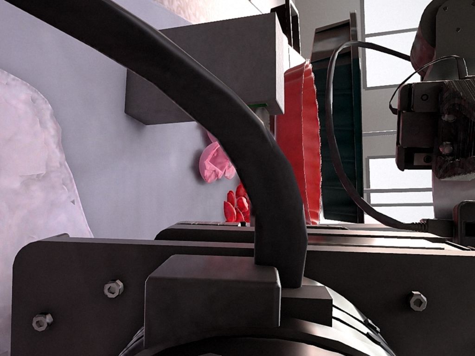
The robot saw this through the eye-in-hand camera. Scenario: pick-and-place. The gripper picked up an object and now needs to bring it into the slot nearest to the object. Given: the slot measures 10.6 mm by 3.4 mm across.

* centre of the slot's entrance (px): (255, 105)
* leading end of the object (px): (259, 107)
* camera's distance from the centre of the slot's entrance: 18.1 cm
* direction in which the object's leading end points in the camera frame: [-0.01, -1.00, 0.02]
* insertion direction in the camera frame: [0.01, -0.99, 0.16]
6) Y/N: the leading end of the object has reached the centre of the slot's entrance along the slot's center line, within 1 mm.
yes
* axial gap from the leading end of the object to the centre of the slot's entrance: 0 mm
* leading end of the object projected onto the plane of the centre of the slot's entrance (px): (259, 106)
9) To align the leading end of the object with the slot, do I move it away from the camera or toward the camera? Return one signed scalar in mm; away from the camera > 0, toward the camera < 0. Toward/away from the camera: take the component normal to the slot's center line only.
-1
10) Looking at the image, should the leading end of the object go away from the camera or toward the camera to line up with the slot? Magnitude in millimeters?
1 mm toward
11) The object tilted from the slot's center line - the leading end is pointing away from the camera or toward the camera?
toward
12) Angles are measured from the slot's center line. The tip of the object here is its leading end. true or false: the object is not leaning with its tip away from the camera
true
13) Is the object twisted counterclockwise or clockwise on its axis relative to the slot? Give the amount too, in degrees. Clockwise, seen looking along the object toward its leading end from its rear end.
13° clockwise
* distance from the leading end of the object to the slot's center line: 3 mm
